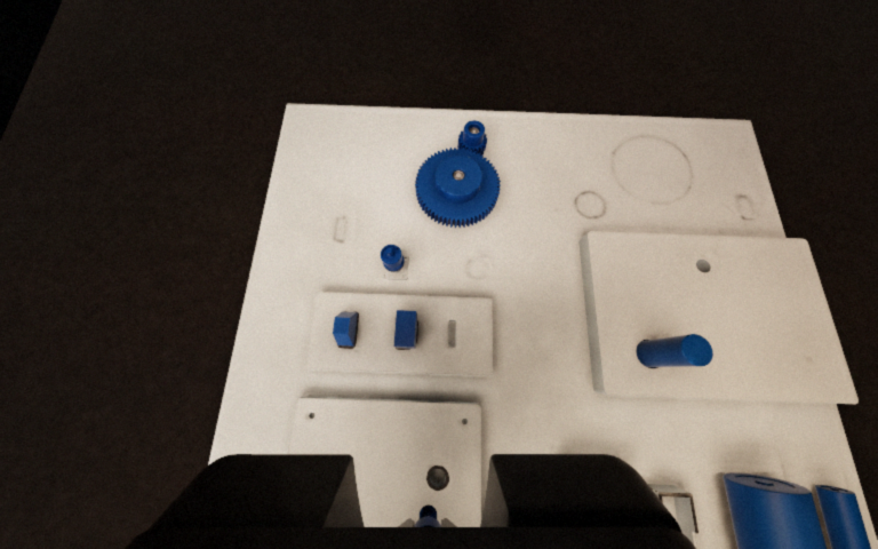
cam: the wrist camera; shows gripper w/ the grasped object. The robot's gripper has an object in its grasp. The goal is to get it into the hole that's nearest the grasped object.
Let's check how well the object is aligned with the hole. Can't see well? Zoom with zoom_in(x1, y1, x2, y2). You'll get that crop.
zoom_in(360, 429, 480, 549)
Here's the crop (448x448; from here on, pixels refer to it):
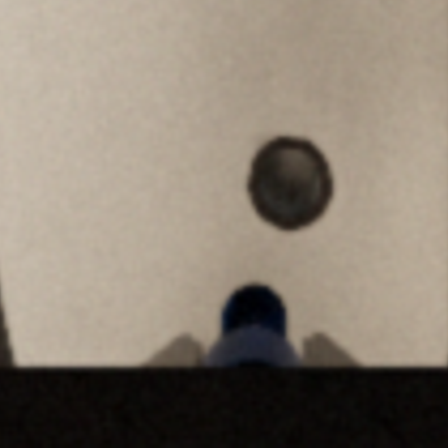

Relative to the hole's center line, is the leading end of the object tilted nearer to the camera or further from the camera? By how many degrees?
Nearer, 1°

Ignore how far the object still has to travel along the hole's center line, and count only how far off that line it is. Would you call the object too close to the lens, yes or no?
No

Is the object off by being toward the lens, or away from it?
Away from the lens, 5.8 mm.

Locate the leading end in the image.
[253, 319]

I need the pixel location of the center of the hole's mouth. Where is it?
[290, 183]

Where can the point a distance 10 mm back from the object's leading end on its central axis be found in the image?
[252, 359]

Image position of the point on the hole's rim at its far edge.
[289, 218]

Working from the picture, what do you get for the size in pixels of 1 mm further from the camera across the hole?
7.6

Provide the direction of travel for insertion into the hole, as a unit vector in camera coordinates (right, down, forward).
[-0.01, 0.29, 0.96]

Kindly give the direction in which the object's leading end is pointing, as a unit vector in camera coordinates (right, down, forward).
[-0.02, 0.27, 0.96]

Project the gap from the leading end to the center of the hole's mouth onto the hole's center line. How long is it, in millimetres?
31.6 mm

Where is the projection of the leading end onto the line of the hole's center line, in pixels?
[291, 266]

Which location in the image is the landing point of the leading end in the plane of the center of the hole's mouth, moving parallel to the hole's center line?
[259, 226]
